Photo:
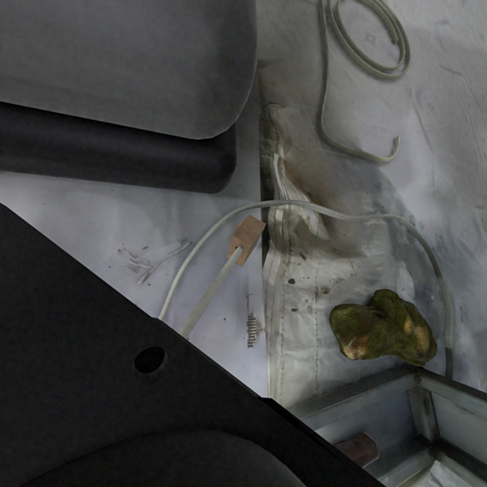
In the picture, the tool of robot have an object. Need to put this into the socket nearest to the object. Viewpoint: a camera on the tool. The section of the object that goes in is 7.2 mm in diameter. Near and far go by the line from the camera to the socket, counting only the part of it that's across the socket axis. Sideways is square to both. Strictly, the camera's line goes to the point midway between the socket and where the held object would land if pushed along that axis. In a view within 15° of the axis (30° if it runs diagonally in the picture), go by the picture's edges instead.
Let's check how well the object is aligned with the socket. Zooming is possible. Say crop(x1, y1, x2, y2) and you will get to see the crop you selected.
crop(200, 200, 300, 300)
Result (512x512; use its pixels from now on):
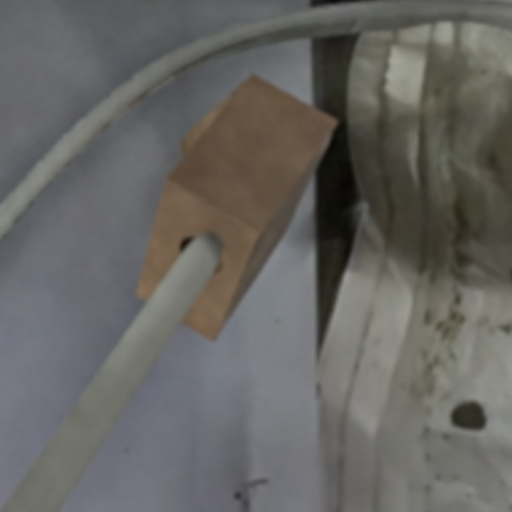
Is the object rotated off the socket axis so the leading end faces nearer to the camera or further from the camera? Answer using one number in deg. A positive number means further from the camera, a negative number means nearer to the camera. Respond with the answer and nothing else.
+10
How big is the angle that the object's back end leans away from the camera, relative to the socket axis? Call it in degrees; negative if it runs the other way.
-10
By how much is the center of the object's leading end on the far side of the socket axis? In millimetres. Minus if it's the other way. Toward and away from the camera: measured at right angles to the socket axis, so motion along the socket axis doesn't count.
-8.8
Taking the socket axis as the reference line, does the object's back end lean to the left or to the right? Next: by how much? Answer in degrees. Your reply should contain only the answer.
right, 1°
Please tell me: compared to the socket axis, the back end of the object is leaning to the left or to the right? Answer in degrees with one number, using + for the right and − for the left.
+1
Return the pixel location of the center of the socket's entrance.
x=201, y=255
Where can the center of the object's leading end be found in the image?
x=213, y=238
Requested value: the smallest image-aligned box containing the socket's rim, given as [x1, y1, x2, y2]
[179, 237, 223, 274]
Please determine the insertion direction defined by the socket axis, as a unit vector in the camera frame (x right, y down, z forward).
[0.48, -0.65, 0.59]
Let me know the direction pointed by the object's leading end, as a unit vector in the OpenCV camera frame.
[0.39, -0.57, 0.73]
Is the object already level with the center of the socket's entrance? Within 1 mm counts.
yes
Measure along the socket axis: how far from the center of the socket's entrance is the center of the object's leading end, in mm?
0.7 mm
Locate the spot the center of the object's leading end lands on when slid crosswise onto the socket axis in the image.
x=199, y=258
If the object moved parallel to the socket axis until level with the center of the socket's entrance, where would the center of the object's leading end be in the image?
x=215, y=236
